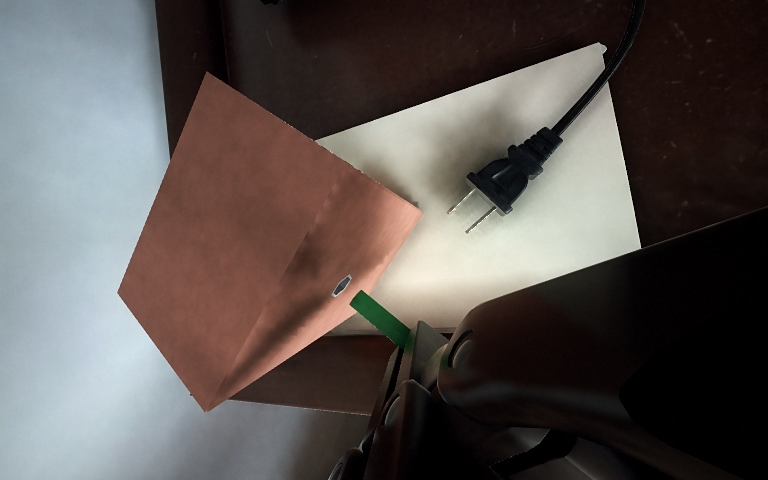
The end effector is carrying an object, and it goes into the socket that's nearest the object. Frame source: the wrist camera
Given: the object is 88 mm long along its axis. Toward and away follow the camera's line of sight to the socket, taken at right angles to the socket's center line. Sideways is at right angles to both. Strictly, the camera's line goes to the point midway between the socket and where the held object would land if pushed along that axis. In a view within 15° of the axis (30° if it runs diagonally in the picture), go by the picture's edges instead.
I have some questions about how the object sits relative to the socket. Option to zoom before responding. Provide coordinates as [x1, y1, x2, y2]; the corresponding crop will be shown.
[320, 250, 430, 360]
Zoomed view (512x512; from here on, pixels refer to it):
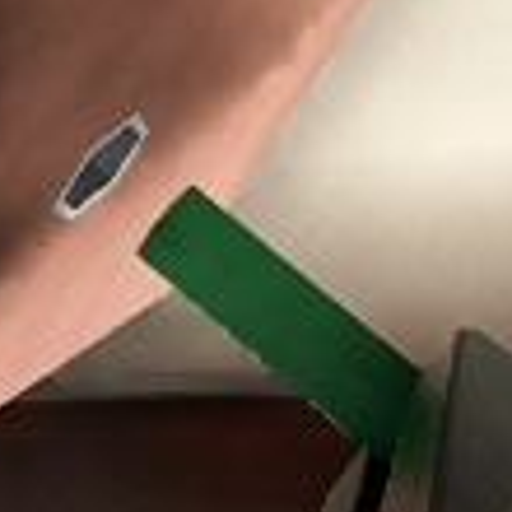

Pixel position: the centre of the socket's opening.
x=102, y=167

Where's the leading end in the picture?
x=163, y=219

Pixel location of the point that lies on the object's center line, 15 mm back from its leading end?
x=313, y=344

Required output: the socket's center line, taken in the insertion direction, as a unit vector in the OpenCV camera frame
[-0.78, -0.57, 0.27]

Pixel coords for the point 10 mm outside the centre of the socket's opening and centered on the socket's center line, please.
x=198, y=248

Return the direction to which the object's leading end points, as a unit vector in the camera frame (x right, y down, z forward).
[-0.78, -0.59, 0.18]

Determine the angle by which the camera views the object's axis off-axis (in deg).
83

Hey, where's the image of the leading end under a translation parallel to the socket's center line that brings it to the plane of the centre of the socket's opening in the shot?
x=108, y=172

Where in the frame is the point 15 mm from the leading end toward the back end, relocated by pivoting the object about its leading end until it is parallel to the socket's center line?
x=311, y=346

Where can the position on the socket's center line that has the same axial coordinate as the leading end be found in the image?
x=159, y=215

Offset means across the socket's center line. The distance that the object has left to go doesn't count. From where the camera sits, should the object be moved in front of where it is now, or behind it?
in front

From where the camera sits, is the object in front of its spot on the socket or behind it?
behind
